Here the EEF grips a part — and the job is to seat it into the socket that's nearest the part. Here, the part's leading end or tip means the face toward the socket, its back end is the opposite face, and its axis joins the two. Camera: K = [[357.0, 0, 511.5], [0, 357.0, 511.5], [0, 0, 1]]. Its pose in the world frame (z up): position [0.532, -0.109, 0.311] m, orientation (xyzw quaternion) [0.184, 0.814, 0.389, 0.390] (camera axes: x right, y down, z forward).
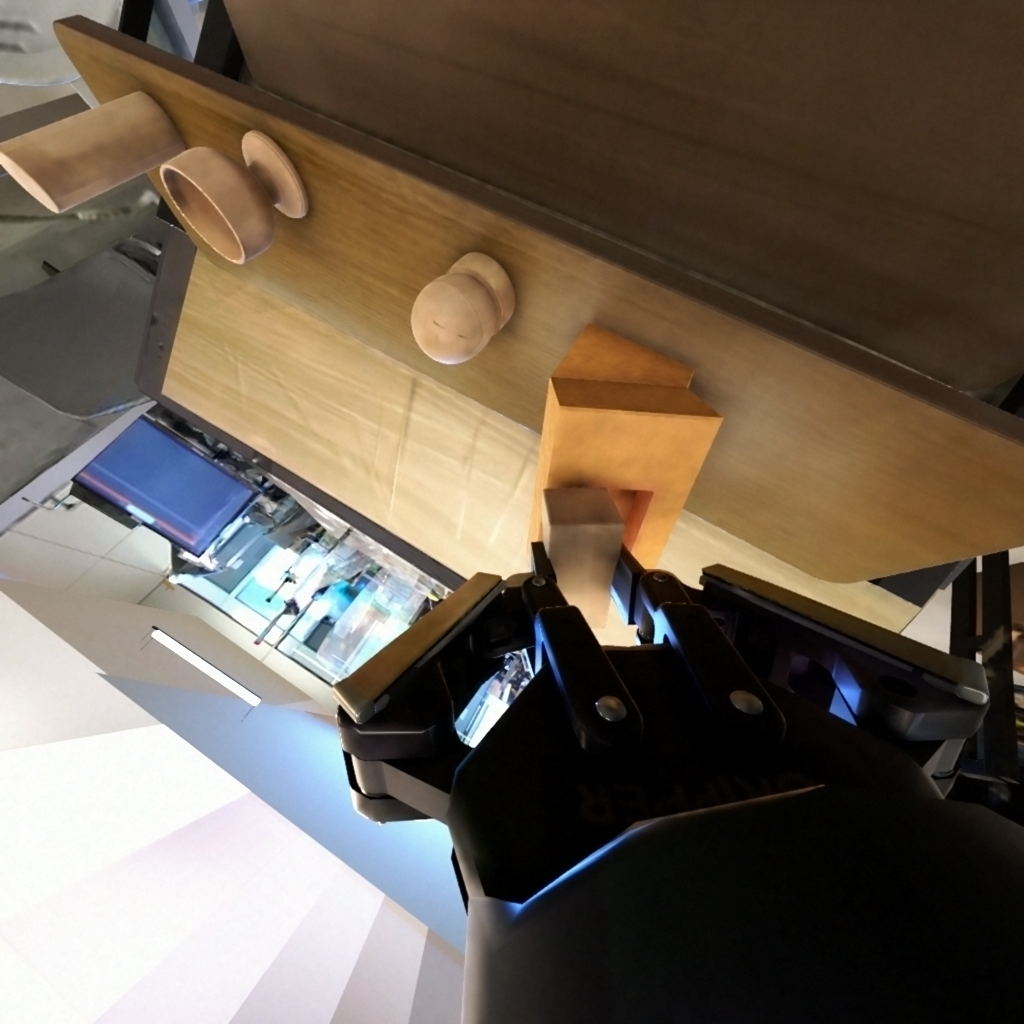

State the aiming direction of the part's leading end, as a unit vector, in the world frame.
[0.67, 0.05, -0.74]
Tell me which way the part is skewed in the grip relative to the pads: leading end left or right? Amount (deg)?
0 degrees
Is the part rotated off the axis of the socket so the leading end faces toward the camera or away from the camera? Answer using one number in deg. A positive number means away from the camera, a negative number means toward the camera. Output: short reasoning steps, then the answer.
Leading end at (569, 541)
20 mm back along its center line: (577, 568)
If it were straight, that would be at (575, 571)
The difference has a component of 2.1 px toward the camera
At about 1.54 px/mm, that's 2.1 / 1.54 = 1.4 mm
Its back end leans asin(1.4 / 20) = 4° that way, so its leading end points away from the camera
Final answer: +4
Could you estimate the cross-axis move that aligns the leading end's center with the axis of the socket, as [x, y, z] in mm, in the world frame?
[-8.5, 20.9, -6.9]
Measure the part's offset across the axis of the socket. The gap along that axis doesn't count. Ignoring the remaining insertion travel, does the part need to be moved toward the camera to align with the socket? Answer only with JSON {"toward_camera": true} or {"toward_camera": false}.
{"toward_camera": false}
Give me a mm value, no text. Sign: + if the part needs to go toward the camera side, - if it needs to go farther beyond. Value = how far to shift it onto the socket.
-16.3
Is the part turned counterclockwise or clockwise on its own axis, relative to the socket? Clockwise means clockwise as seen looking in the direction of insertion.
Counterclockwise
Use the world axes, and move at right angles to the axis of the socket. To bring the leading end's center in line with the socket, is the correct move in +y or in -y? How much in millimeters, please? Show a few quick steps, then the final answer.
Move right ≈ 17.0 mm, along [-0.74, 0.32, -0.60]
Move away from the camera ≈ 16.3 mm, along [0.25, 0.95, 0.20]
y: 17.0 × 0.32 + 16.3 × 0.95 = 20.9 mm
Final answer: +y, 20.9 mm
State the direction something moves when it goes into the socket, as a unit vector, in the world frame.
[0.63, 0.00, -0.78]
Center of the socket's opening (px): (604, 539)
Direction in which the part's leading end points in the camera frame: [-0.03, -0.54, 0.84]
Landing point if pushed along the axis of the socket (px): (566, 525)
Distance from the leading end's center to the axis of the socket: 23.5 mm
